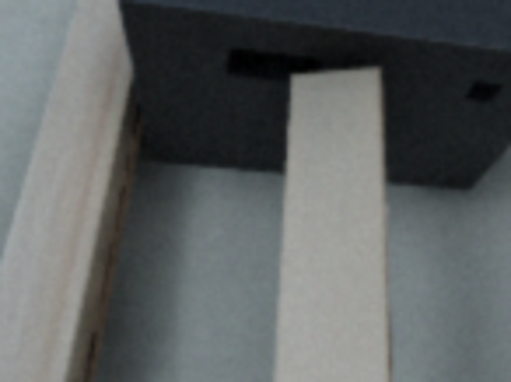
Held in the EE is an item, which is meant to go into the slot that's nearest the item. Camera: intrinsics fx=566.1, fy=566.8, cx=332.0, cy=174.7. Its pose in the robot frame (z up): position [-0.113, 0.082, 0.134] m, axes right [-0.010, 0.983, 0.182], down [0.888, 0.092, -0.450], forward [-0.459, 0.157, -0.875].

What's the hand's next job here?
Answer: Twist the item 19° clockwise, as seen from its rear end. Shift the item 12.0 mm to the left. Then slide it straight in.

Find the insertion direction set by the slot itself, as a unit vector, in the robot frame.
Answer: [-1.00, 0.00, 0.00]

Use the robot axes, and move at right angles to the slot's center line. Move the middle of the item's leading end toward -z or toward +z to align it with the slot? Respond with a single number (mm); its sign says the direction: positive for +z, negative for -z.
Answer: -1.8

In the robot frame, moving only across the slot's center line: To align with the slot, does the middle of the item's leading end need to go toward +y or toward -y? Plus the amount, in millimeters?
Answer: 11.8 mm -y

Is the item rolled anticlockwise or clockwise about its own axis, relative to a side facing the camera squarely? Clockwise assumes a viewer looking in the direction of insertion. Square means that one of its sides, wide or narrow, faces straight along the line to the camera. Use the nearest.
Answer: anticlockwise
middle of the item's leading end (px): (337, 79)
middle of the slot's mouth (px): (276, 67)
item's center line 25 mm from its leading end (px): (336, 196)
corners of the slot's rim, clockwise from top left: (227, 47), (328, 59), (320, 85), (226, 75)
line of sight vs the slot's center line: 52°
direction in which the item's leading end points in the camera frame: [0.02, -0.89, 0.46]
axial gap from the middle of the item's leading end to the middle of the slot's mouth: 2.6 mm
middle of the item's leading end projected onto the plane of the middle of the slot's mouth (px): (337, 69)
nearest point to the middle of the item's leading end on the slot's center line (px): (275, 78)
